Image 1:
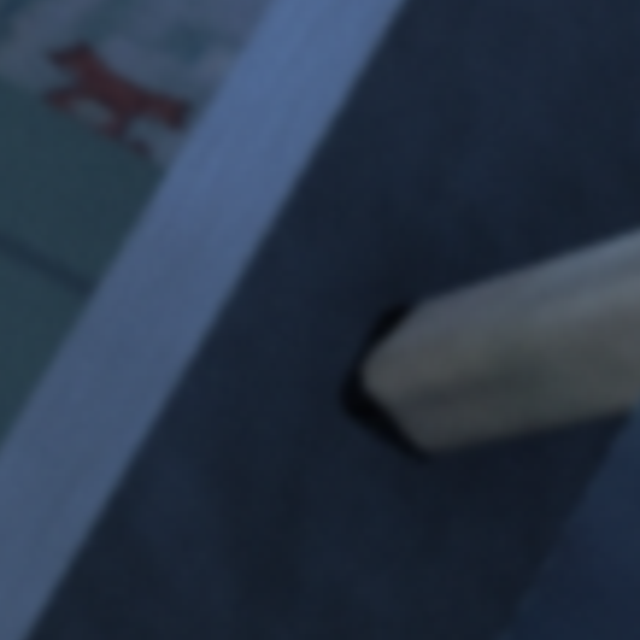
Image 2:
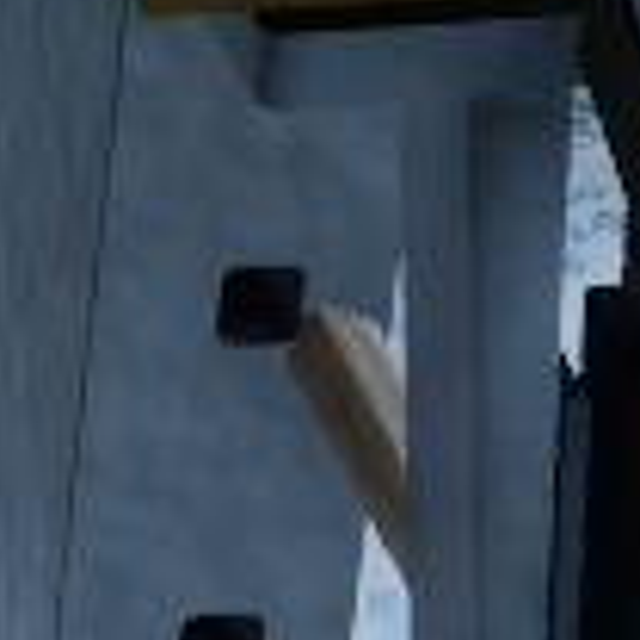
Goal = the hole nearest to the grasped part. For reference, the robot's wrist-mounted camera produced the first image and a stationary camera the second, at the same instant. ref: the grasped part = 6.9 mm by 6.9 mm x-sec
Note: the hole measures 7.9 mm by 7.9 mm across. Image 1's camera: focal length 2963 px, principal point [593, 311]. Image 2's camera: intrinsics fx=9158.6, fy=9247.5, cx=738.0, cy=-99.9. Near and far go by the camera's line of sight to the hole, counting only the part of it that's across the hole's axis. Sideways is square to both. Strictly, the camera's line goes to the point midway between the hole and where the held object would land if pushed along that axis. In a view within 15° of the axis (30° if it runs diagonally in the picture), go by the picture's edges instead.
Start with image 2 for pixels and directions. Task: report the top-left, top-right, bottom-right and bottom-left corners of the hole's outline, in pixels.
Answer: [222, 267], [308, 263], [299, 343], [213, 347]

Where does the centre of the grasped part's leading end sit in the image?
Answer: [324, 334]

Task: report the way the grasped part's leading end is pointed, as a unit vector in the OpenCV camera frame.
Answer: [-0.30, -0.43, 0.85]

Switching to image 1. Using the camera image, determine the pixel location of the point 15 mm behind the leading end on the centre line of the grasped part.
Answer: [524, 351]

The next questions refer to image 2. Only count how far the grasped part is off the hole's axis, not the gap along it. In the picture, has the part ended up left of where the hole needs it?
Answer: No

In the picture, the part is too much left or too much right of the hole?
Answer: Too much right

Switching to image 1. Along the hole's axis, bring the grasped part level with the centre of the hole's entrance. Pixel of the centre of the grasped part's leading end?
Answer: [361, 399]

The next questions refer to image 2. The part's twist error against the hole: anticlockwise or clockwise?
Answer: The twist error is clockwise.

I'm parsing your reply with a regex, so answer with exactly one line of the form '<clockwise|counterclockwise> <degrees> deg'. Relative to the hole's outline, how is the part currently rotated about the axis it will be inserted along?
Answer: clockwise 15 deg

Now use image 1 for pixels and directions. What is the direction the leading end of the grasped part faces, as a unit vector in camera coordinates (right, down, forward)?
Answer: [-0.41, 0.12, 0.91]

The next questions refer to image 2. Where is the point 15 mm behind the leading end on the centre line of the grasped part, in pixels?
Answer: [370, 417]

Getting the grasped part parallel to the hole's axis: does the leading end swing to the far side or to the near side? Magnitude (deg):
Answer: near side, 1°

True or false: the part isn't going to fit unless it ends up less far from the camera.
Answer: False

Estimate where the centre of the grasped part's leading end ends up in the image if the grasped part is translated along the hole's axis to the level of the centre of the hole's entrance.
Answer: [291, 278]

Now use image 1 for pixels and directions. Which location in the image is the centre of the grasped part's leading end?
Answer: [420, 380]

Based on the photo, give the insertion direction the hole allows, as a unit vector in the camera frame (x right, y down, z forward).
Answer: [-0.39, 0.13, 0.91]

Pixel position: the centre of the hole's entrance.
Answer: [416, 384]

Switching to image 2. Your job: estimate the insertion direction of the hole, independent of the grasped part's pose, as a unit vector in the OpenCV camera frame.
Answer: [-0.32, -0.43, 0.84]

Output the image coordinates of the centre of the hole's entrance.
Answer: [261, 305]

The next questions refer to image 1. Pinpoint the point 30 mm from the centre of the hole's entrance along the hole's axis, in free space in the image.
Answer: [615, 321]
